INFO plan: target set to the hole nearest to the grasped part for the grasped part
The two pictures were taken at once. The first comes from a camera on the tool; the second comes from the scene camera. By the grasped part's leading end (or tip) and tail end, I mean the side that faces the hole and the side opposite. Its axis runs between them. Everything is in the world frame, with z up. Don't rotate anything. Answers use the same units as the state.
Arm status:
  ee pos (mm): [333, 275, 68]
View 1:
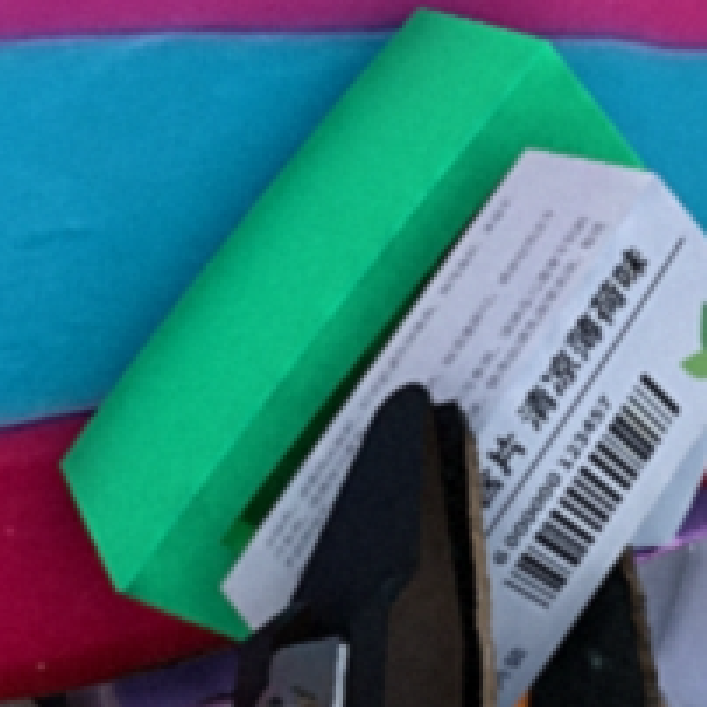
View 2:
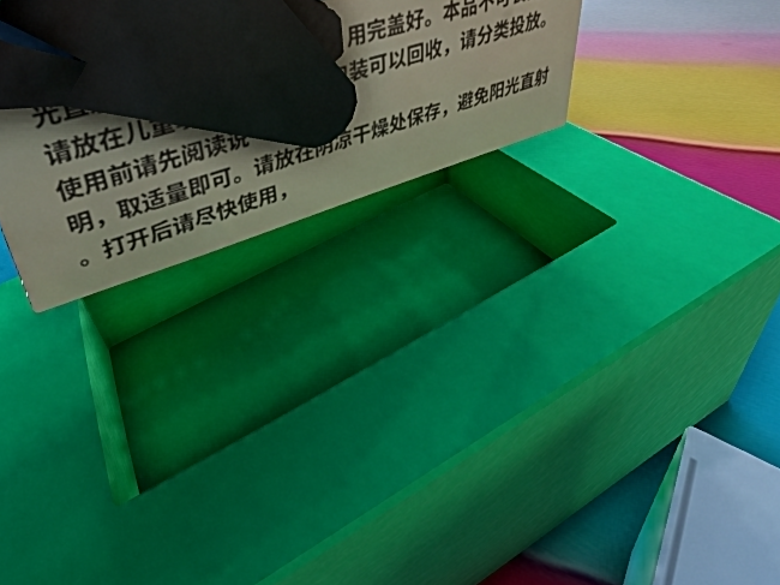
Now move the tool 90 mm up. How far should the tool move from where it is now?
[0, 0, 90]
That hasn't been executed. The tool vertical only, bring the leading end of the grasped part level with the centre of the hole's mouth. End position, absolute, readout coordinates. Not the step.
[333, 275, 53]
